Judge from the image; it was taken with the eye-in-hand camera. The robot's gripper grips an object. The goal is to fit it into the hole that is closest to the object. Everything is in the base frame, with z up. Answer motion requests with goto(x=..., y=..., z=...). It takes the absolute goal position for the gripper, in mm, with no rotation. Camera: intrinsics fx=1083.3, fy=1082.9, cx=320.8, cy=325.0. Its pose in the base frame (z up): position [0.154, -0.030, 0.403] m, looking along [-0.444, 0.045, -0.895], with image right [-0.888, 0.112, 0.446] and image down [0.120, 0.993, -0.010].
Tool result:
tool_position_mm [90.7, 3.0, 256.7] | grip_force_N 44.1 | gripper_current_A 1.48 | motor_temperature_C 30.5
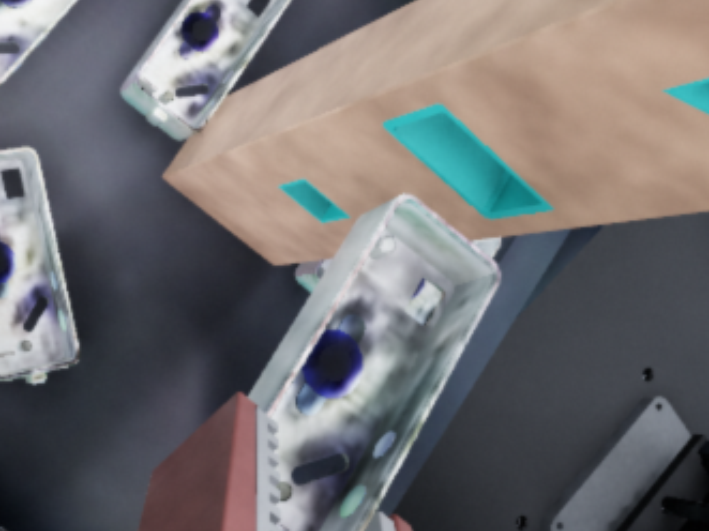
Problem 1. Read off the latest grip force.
44.1 N
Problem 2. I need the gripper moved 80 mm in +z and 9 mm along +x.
goto(x=99.7, y=3.0, z=336.7)
